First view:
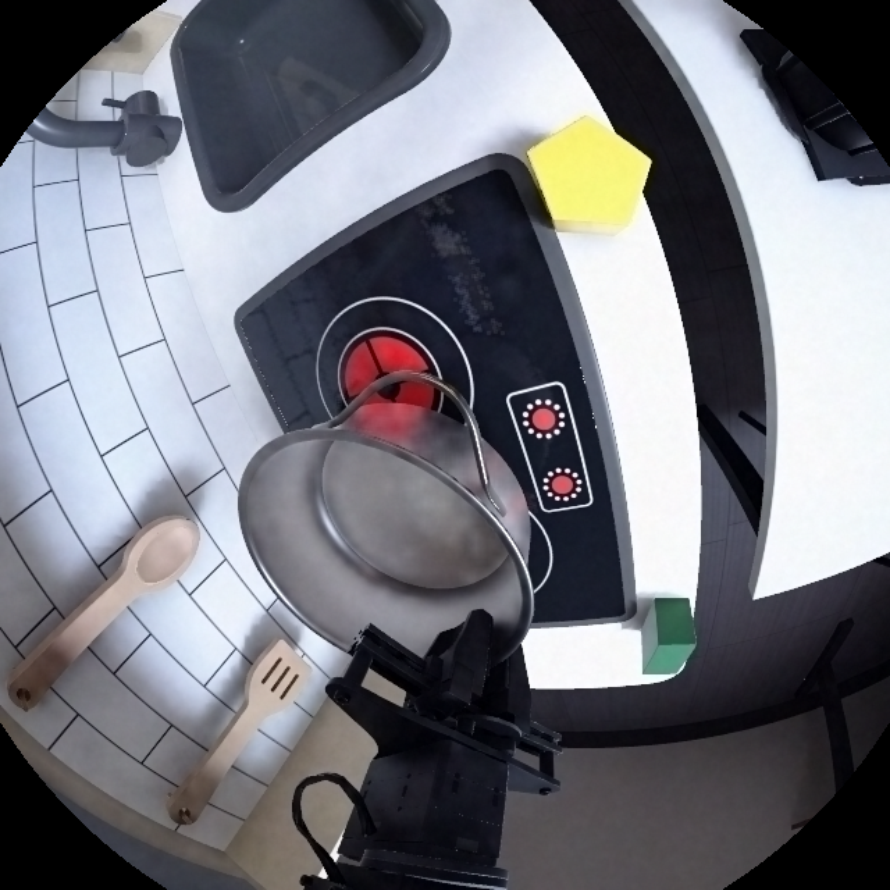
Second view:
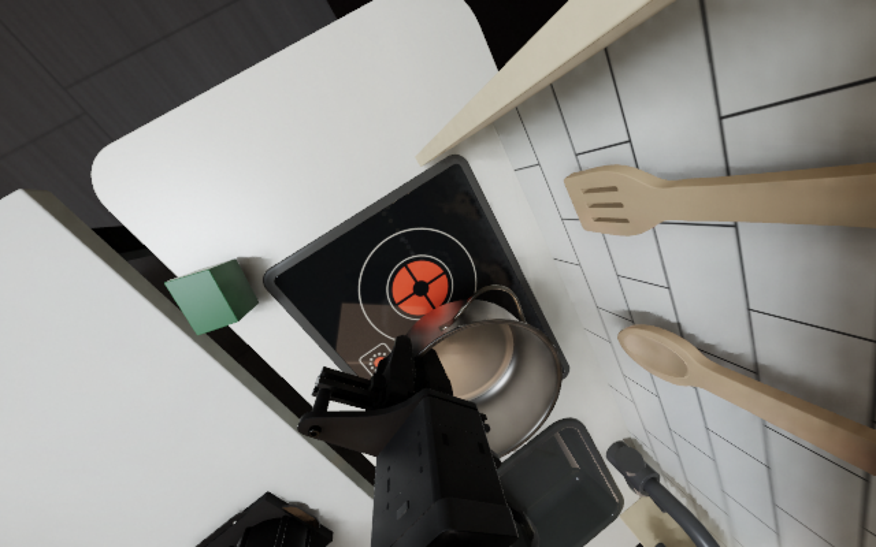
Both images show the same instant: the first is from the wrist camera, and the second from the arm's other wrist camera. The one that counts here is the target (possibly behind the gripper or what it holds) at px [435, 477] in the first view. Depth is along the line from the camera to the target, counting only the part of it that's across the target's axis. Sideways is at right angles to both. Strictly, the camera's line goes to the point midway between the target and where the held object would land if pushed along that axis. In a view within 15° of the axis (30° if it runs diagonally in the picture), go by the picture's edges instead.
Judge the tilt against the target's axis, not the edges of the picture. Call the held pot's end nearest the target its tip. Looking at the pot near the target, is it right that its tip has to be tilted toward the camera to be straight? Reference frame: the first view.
Yes
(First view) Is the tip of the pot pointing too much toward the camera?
No
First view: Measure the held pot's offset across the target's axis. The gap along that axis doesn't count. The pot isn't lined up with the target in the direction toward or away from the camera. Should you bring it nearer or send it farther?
Farther
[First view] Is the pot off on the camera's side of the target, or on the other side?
the camera's side
